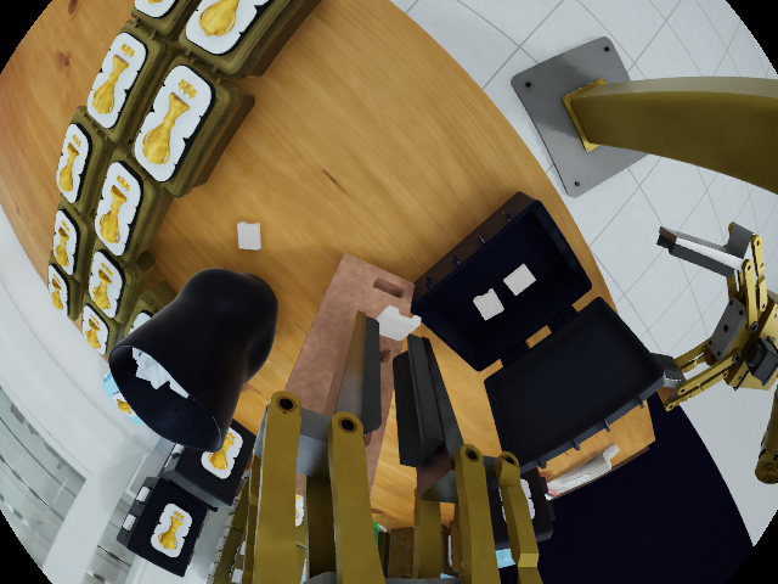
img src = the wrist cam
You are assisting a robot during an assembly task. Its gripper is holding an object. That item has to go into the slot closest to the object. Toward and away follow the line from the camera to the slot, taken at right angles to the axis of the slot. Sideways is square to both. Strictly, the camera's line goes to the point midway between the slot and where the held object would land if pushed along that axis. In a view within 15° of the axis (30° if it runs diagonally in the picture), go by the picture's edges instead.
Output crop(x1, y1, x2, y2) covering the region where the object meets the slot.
crop(310, 270, 440, 400)
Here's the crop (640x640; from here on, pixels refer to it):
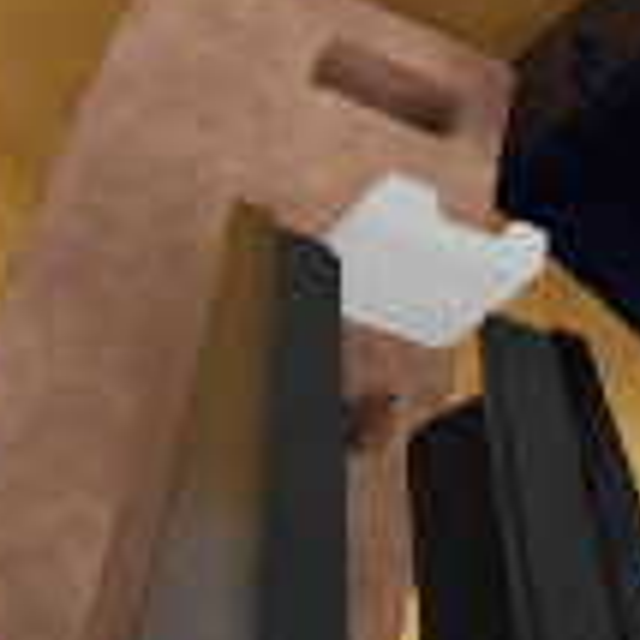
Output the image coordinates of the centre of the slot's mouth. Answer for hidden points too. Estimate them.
(304, 393)
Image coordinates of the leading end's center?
(377, 302)
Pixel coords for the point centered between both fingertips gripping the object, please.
(375, 359)
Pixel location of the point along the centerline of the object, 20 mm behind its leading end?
(449, 233)
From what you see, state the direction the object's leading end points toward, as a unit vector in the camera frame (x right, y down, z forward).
[-0.37, 0.45, 0.81]
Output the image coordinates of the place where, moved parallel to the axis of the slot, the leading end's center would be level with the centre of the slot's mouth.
(306, 392)
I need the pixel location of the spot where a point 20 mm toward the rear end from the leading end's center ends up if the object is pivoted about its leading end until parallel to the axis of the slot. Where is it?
(451, 207)
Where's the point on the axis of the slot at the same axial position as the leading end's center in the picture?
(375, 302)
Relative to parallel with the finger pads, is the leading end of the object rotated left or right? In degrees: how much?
right, 1°
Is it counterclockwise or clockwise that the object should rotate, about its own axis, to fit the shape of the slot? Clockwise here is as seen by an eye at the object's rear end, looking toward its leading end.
clockwise
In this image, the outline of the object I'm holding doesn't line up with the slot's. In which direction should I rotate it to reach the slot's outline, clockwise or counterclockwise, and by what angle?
Clockwise, 4°.
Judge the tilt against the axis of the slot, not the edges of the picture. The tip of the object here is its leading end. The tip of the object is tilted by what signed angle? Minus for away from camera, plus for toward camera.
-8°
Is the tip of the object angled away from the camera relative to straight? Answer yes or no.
yes
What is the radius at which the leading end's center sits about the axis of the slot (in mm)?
0 mm
